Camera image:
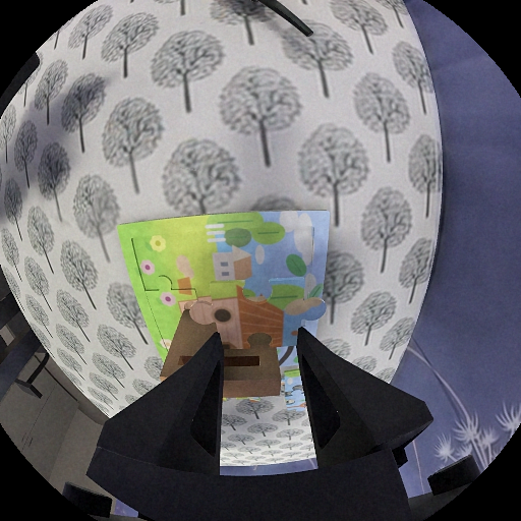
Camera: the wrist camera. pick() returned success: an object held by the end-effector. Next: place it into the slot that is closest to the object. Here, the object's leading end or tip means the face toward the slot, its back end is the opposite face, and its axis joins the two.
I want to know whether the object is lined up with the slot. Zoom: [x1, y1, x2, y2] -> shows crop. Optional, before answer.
[130, 150, 430, 450]
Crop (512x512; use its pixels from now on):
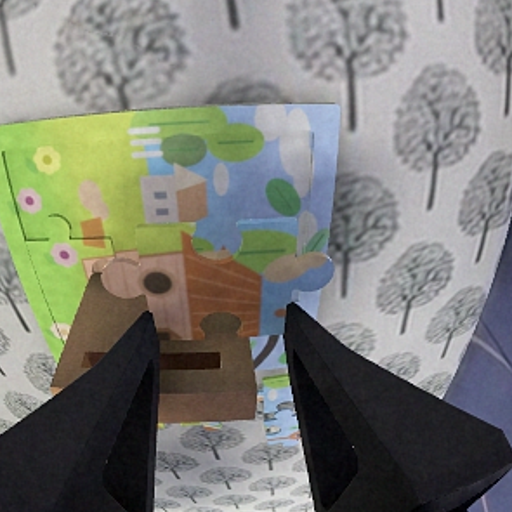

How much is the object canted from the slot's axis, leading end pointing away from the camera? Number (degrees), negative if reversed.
1

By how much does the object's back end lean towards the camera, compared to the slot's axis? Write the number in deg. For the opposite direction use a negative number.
1

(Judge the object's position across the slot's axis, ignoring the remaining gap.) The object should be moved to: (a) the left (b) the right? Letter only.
a

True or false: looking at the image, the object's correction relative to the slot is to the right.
False
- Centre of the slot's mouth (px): (149, 361)
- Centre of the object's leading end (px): (221, 336)
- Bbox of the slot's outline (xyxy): [80, 351, 221, 368]
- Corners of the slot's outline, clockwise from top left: (85, 351), (219, 351), (221, 368), (80, 367)
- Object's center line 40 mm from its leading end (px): (218, 230)
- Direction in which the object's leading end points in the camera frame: [0.01, 0.91, 0.41]
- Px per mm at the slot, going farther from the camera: 2.2
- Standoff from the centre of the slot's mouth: 10 mm
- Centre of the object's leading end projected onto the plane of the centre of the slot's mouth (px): (221, 357)
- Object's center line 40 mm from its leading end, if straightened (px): (218, 229)
